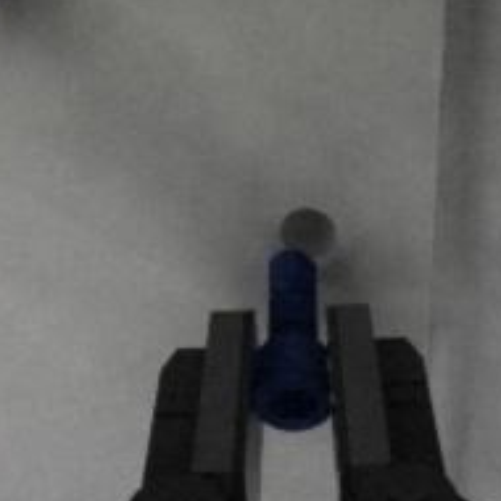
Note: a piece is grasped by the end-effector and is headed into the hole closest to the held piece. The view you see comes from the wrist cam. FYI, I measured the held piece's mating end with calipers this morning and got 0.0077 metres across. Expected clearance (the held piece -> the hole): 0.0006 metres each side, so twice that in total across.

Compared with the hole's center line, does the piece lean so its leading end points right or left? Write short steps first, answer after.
Leading end at [292, 265]
20 mm back along its center line: [293, 367]
If it were straight, that would be at [277, 348]
The difference has a component of 18.4 px right
At about 6.76 px/mm, that's 18.4 / 6.76 = 2.7 mm
Its tail end leans asin(2.7 / 20) = 8° that way, so its leading end points left
=> Left

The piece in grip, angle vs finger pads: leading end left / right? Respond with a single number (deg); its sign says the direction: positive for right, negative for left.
+1

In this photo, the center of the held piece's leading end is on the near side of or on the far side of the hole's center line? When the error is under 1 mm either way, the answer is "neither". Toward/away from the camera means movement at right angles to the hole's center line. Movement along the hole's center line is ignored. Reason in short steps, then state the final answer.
Leading end at [292, 265], hole at [308, 234]
Gap along the axis ≈ 1.3 mm
Pushed straight in, it lands at [293, 261]
Its miss has a component of 29.5 px to the far side
Scale that way ≈ 5.22 px/mm
Offset = 29.5 / 5.22 = 5.7 mm
=> Far side

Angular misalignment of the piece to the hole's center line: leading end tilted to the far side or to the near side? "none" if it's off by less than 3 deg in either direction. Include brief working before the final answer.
If it were straight, the piece would be seen about 36° from end-on
It's seen about 46° from end-on
Its tail end leans 46 - 36 = 10° to the far side, so its leading end points to the near side
=> Near side

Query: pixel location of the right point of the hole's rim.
[335, 239]

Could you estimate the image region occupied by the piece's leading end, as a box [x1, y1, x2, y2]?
[268, 248, 316, 283]

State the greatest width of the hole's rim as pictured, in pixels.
56 px

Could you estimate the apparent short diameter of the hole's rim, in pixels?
47 px

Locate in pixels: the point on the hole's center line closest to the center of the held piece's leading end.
[307, 238]
